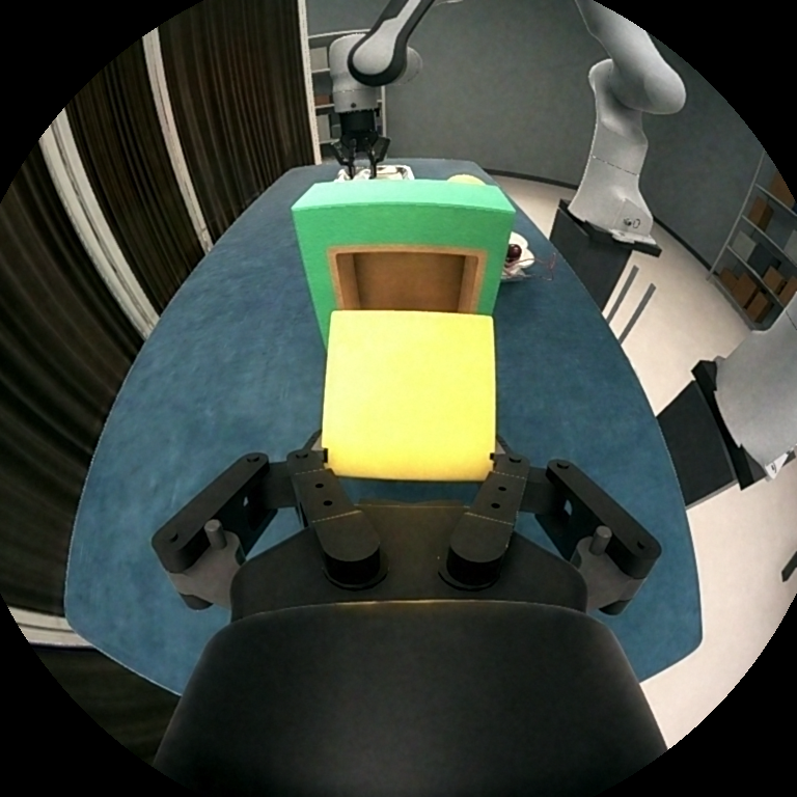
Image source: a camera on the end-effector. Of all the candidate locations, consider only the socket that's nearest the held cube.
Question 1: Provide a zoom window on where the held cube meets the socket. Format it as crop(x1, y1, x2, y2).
crop(210, 150, 630, 570)
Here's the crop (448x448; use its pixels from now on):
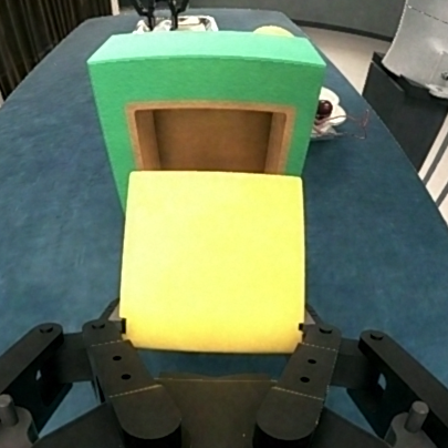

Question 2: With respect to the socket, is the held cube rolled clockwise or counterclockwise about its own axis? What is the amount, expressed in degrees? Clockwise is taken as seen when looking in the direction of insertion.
clockwise, 1 degree

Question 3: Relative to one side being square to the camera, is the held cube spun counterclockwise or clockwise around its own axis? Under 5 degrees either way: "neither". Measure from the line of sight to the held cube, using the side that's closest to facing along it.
neither

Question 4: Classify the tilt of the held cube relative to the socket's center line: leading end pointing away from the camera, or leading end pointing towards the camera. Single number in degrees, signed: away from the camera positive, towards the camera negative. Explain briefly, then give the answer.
If it were straight, the held cube would be seen about 45° from end-on
It's seen about 70° from end-on
Its tail end leans 70 - 45 = 25° away from the camera, so its leading end points towards the camera
Answer: -25

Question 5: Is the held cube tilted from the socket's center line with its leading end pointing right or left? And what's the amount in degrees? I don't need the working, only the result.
left, 1 degree

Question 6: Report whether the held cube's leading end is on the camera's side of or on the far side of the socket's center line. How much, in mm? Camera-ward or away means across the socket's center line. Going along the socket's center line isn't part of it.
far side, 5.9 mm

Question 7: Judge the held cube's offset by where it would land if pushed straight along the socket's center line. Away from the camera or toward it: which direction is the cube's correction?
Toward the camera.
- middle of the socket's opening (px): (209, 168)
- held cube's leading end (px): (213, 201)
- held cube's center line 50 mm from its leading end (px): (211, 303)
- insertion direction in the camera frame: [0.06, -0.83, 0.56]
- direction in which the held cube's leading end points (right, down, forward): [0.03, -0.99, 0.16]
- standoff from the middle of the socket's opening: 18.8 mm
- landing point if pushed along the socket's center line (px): (214, 177)
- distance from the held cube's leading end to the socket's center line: 6.6 mm
